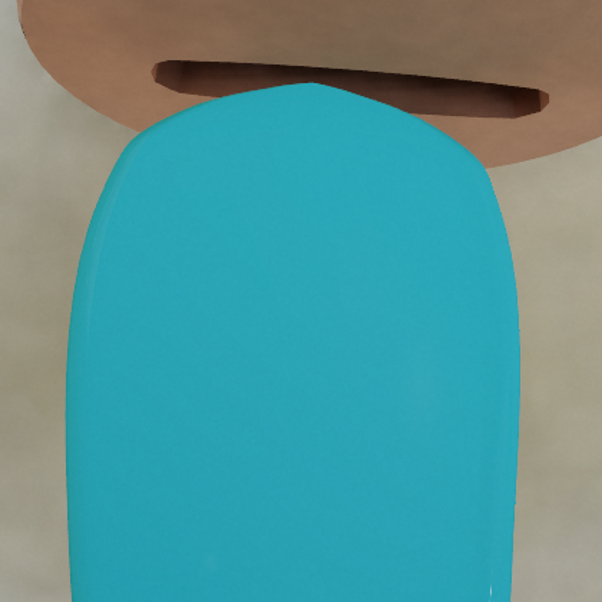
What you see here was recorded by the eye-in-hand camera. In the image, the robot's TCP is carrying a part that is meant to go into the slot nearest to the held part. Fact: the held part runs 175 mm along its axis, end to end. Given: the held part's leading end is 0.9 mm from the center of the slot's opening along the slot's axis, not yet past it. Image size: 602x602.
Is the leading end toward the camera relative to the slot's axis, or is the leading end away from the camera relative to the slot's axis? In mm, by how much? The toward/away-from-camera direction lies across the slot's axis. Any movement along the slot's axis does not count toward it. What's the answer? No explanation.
toward, 0.3 mm
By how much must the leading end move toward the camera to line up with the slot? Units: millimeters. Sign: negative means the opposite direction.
-0.3
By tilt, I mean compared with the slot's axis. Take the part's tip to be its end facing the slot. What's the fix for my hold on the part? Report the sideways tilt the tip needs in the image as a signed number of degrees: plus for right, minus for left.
2°
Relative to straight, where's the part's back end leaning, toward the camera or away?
It's leaning toward the camera.
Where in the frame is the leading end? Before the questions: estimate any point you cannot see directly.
[308, 98]
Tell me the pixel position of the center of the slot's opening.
[354, 91]
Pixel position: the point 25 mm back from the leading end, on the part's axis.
[299, 495]
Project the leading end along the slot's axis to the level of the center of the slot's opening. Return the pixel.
[308, 86]
